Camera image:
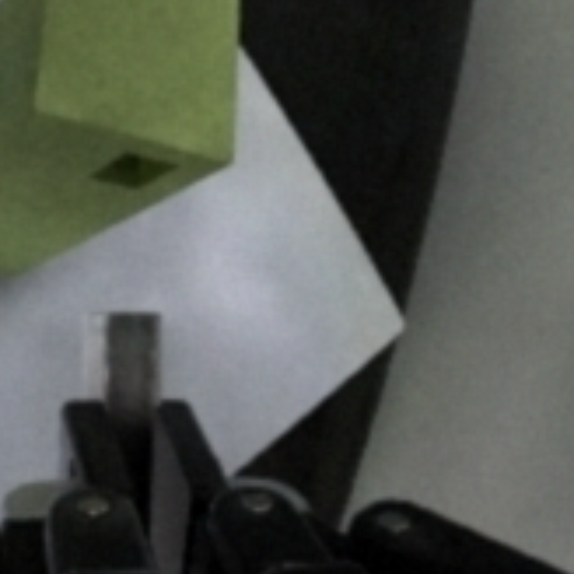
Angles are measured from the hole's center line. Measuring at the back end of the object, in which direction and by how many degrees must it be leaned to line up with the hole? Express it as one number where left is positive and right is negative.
+5°
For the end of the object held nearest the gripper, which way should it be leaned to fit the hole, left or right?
left
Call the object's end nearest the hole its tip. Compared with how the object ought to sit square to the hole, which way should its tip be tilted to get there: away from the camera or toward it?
Away from the camera
